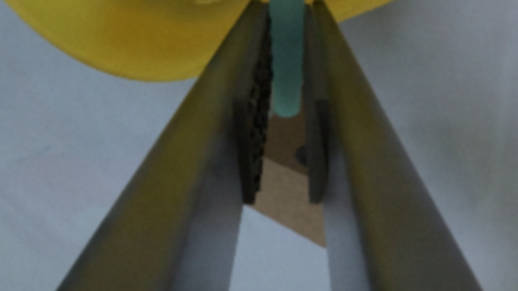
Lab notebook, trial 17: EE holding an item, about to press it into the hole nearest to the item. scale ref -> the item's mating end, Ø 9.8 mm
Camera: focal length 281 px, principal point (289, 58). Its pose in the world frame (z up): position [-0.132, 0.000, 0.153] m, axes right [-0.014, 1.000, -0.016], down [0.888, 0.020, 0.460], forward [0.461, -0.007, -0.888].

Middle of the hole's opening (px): (310, 155)
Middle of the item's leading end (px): (286, 109)
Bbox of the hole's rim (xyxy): [297, 146, 322, 165]
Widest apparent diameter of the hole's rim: 25 px
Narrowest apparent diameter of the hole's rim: 19 px
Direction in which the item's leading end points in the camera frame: [0.00, 0.87, 0.49]
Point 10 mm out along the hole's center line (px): (311, 137)
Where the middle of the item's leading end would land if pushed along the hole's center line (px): (286, 172)
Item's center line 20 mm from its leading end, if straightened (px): (287, 57)
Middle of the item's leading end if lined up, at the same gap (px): (314, 94)
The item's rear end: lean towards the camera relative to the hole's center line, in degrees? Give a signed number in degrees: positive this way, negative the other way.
2
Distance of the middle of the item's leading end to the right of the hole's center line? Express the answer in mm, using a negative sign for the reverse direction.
-10
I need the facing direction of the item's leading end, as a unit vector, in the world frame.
[1.00, 0.01, -0.04]
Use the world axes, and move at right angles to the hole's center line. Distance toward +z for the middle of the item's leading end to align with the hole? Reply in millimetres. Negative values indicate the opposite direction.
-9
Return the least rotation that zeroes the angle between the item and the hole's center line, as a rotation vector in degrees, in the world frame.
[0, -2, -1]
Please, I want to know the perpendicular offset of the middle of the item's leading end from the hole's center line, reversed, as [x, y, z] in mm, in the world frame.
[0.0, 10.2, -9.4]
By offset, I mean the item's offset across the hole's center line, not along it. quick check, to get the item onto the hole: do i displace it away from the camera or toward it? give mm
away from the camera, 10 mm
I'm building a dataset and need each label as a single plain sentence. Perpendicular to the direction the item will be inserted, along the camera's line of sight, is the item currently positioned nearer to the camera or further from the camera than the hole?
It is positioned nearer to the camera.
